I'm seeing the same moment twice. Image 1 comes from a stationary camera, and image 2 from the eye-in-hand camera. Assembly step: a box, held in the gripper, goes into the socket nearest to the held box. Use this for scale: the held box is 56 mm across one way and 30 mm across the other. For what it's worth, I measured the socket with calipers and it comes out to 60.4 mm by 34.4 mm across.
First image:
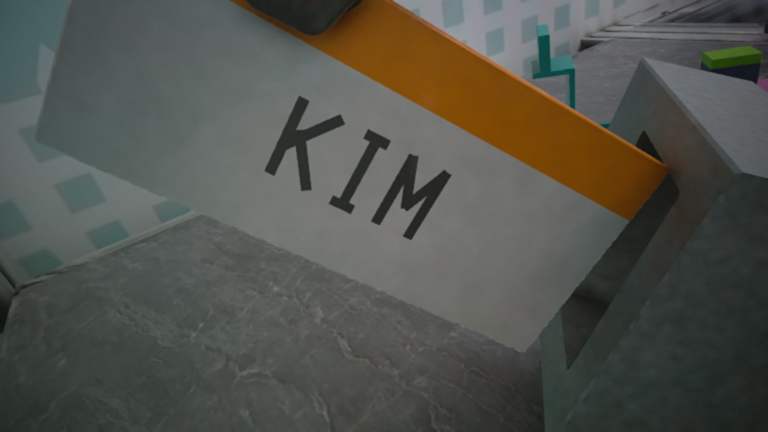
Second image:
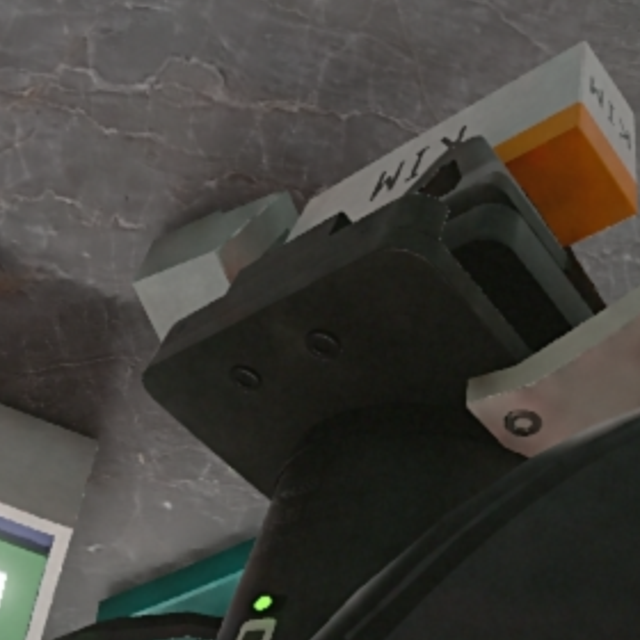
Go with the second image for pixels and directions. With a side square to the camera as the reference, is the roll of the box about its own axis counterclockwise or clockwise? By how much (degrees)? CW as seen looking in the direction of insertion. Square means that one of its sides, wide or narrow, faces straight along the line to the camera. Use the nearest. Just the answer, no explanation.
24° counterclockwise

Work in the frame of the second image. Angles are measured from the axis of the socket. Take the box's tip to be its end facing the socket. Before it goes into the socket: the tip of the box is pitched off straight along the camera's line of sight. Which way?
Away from the lens

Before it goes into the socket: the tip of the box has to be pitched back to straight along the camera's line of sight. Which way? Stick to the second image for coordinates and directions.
Toward the lens

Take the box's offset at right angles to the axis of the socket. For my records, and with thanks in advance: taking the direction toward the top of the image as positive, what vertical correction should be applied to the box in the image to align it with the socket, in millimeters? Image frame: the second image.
-2.8 mm

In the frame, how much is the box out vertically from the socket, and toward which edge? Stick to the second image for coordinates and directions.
2.8 mm, toward the top edge

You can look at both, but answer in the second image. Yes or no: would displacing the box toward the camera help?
No

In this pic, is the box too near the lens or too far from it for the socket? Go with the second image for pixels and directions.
Too near

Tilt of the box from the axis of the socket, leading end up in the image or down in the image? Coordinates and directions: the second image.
Down

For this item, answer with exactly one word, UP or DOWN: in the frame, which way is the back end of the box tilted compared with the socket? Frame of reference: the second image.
UP

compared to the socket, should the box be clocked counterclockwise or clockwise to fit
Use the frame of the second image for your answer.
clockwise

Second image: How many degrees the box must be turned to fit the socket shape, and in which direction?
15° clockwise

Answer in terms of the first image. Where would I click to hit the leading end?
(566, 242)

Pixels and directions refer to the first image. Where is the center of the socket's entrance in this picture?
(604, 253)

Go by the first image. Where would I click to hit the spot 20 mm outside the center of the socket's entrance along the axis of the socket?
(531, 234)

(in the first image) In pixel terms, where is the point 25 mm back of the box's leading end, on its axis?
(489, 202)

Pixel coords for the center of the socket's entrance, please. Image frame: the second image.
(287, 290)

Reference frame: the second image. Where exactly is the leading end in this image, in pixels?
(310, 274)

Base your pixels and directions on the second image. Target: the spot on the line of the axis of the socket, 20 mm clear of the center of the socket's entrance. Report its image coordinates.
(337, 272)

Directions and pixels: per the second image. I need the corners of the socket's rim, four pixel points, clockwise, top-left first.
(288, 226), (322, 303), (287, 366), (243, 274)

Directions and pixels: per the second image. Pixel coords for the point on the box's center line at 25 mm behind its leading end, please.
(361, 248)

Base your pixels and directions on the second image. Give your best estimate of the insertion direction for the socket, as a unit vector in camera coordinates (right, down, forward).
[-0.91, 0.34, 0.23]

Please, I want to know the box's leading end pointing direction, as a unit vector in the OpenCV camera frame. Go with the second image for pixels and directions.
[-0.73, 0.39, 0.56]

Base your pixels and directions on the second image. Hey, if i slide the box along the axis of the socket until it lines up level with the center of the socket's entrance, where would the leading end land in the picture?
(281, 284)

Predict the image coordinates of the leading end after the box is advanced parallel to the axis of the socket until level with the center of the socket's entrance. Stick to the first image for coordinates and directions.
(611, 254)

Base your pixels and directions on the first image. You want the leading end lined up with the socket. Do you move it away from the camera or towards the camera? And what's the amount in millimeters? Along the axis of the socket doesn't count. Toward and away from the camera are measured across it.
4.4 mm away

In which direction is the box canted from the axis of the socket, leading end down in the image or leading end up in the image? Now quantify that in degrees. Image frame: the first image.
11° down

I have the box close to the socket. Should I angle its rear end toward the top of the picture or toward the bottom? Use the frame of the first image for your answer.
Bottom
